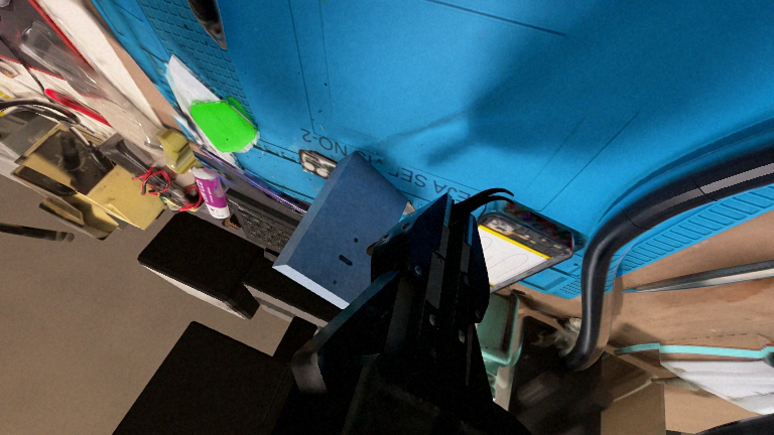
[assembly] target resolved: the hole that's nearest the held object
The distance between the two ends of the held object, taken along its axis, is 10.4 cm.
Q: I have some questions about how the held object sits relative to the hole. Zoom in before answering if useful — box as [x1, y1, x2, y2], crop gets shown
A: [300, 200, 410, 310]
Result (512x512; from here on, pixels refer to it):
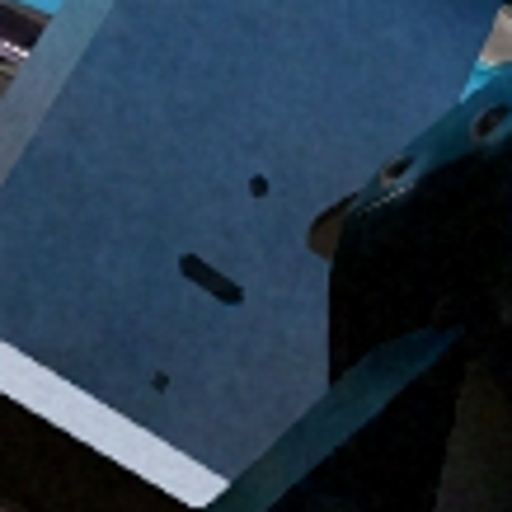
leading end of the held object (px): (318, 248)
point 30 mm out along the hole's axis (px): (319, 266)
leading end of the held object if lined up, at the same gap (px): (306, 268)
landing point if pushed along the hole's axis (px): (223, 262)
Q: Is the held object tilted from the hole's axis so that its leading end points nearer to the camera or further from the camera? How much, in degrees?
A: Can't tell exactly from this view: somewhere between 9° nearer and 19° further. A closer look or another angle would help.
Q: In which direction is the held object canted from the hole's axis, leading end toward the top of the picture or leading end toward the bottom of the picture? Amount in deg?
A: Can't tell exactly from this view: somewhere between 0° and 28° down. I'd look again from closer, or from another side.
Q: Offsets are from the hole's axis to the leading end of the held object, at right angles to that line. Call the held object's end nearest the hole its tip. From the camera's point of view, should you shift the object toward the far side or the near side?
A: The near side
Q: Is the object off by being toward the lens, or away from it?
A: Away from the lens, 2.6 mm.
